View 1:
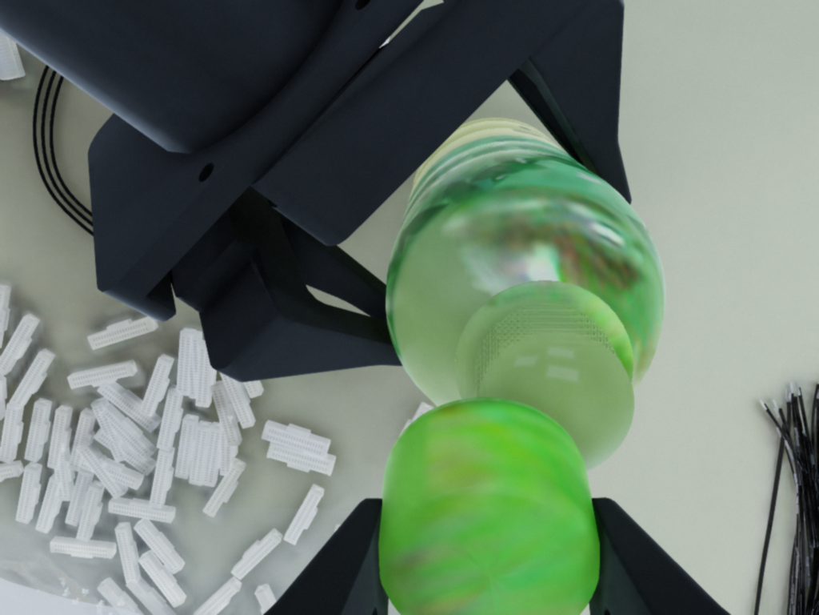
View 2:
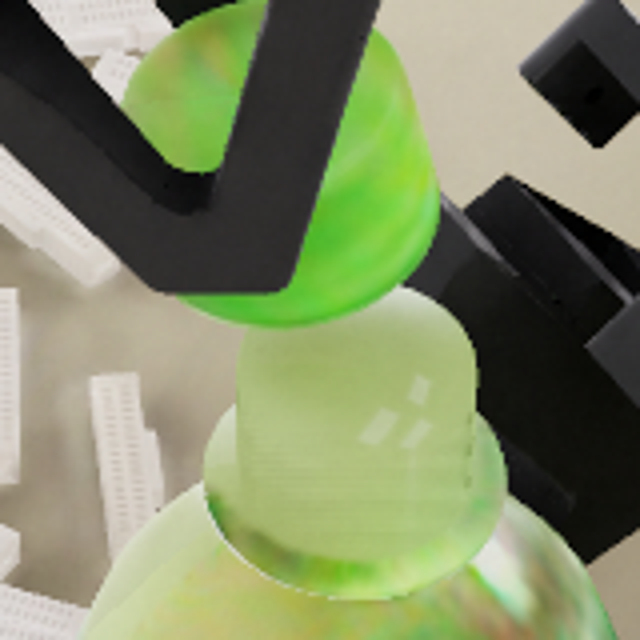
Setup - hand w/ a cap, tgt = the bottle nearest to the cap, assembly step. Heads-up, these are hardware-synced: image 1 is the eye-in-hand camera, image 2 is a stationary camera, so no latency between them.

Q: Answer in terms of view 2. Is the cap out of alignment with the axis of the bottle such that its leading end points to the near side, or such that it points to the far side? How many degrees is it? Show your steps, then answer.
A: Leading end at (295, 225)
10 mm back along its center line: (278, 155)
If it were straight, that would be at (298, 157)
The difference has a component of 2.1 px to the far side
At about 7.25 px/mm, that's 2.1 / 7.25 = 0.3 mm
Its back end leans asin(0.3 / 10) = 2° that way, so its leading end points to the near side
Answer: Near side, 2°

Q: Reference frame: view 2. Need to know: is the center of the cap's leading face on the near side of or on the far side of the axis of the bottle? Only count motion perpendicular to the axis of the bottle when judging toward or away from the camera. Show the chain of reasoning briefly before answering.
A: View 2: leading end at (295, 225), bottle at (356, 366)
View 1: leading end at (484, 478), bottle at (555, 407)
Let g be the gap along the axis, d the offset away from view 2's camera, and s the offset to the right in view 2
s ≈ -6.7 mm
In view 2 it looks 14.0 mm out along the axis: 0.67 g + 0.74 d = 14.0
In view 1 it looks -13.1 mm across the axis (right is positive): -0.99 d + 0.13 s = -13.1
Solving: g = 7.3 mm, d = 12.4 mm
Answer: Far side

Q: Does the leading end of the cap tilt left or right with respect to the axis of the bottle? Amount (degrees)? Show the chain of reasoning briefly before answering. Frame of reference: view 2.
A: Leading end at (295, 225)
10 mm back along its center line: (278, 155)
If it were straight, that would be at (298, 157)
The difference has a component of 19.9 px left
At about 9.99 px/mm, that's 19.9 / 9.99 = 2.0 mm
Its back end leans asin(2.0 / 10) = 12° that way, so its leading end points right
Answer: Right, 12°
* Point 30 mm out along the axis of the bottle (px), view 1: (584, 507)
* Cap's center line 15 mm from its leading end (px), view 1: (487, 552)
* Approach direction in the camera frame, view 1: [0.06, -0.28, 0.96]
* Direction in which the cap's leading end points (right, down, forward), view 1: [0.05, -0.46, 0.88]
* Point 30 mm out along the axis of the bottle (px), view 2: (365, 161)
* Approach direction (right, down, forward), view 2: [-0.04, 0.68, 0.74]
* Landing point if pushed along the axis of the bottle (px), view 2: (293, 273)
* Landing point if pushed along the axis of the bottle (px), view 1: (482, 457)

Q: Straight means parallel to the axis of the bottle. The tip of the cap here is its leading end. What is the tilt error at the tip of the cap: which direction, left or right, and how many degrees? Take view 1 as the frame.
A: Right, 2°

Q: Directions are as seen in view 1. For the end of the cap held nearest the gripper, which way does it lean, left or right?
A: left
